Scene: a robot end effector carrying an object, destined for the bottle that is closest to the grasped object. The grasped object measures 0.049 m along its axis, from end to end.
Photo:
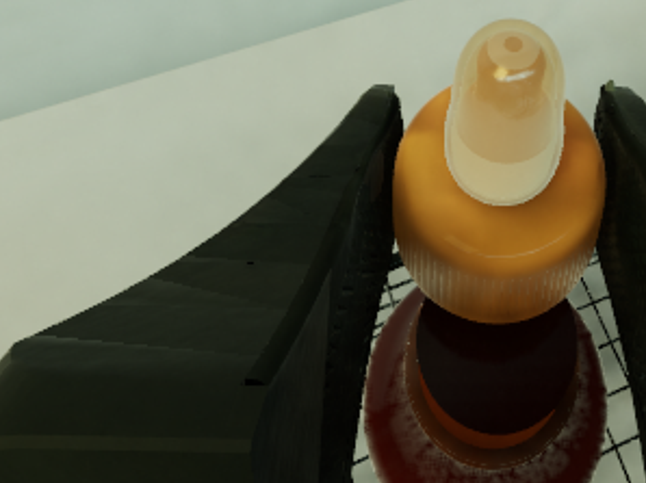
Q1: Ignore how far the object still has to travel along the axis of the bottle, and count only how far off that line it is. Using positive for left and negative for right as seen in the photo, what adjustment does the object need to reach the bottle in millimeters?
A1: -2 mm

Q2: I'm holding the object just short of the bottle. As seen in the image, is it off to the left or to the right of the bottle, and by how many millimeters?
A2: To the left, 2 mm

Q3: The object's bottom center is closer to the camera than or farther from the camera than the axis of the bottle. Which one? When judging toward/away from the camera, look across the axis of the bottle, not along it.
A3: Farther

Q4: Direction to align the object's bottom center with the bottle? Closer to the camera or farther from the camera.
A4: Closer

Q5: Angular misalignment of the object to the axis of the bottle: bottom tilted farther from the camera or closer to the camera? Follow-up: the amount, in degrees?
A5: Closer, 1 degree

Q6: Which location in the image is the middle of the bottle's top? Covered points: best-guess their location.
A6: (497, 334)

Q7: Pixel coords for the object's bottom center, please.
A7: (495, 211)

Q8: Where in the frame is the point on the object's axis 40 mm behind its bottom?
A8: (505, 74)

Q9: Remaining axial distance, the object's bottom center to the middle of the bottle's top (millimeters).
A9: Unclear from nearly end-on: about 0 to 11 mm. A side view would settle it.

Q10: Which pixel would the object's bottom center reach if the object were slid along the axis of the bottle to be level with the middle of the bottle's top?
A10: (494, 226)

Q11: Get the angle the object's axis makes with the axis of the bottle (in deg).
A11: 1 degree
